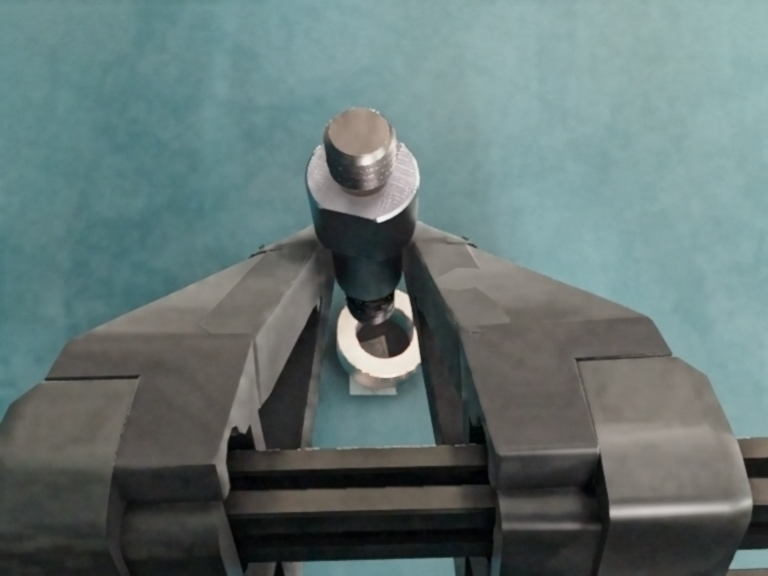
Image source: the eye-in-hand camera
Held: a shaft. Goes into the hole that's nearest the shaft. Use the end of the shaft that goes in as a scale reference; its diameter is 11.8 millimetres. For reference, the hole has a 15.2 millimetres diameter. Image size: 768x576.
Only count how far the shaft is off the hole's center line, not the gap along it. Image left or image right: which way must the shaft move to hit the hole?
Image right
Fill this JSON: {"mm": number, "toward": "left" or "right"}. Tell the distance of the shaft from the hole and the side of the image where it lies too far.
{"mm": 4.1, "toward": "left"}
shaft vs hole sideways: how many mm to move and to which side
4.1 mm, right
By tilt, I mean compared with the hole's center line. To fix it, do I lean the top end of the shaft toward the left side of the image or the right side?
Right side
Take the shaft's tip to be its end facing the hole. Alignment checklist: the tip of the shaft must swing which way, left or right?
left
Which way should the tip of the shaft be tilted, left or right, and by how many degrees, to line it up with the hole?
Left, 4 degrees
